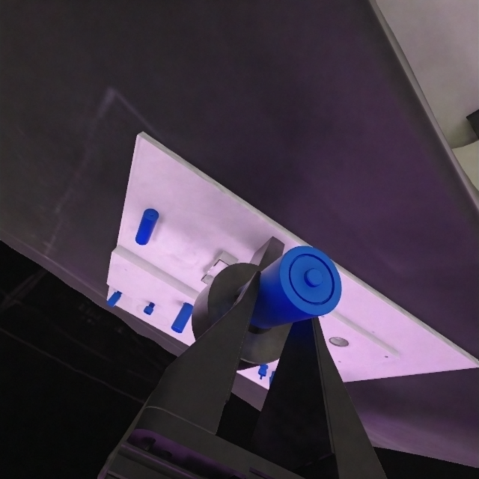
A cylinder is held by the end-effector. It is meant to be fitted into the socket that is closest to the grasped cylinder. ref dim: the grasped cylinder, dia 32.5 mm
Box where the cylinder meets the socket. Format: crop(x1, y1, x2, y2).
crop(190, 170, 380, 360)
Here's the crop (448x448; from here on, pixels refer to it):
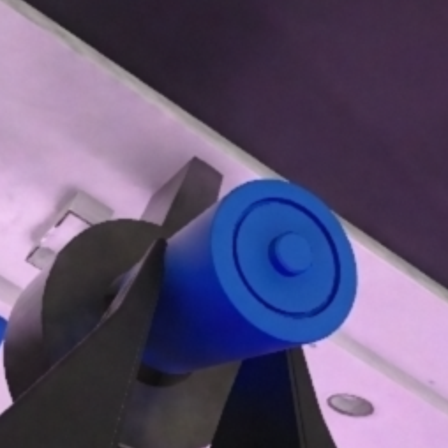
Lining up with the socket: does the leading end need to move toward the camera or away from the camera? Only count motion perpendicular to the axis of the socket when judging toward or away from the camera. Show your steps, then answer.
Leading end at [170, 312], socket at [154, 324]
Gap along the axis ≈ 7.5 mm
Pushed straight in, it lands at [157, 320]
Its miss has a component of 4.8 px away from the camera
Scale that way ≈ 2.8 px/mm
Offset = 4.8 / 2.8 = 1.7 mm
Final answer: Toward
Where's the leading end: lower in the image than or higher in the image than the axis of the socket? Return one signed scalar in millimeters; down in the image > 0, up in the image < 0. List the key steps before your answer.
Leading end at [170, 312], socket at [154, 324]
Gap along the axis ≈ 7.5 mm
Pushed straight in, it lands at [157, 320]
Its miss has a component of 2.2 px up in the image
Scale that way ≈ 3.59 px/mm
Offset = 2.2 / 3.59 = 0.6 mm
Final answer: -0.6
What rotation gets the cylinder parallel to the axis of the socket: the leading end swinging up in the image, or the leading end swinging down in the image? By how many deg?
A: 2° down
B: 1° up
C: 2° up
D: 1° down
A
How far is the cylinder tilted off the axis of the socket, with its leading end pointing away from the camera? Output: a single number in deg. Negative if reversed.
13
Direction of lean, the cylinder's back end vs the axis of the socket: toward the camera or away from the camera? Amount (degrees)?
Toward, 13°
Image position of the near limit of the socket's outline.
[110, 352]
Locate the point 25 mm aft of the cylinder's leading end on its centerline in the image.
[210, 292]
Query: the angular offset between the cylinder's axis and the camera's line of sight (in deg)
26°
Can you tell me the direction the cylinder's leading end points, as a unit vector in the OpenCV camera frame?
[-0.31, 0.41, 0.86]
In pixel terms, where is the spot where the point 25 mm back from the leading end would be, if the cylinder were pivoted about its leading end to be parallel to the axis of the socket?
[223, 279]
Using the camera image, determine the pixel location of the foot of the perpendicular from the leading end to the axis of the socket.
[167, 316]
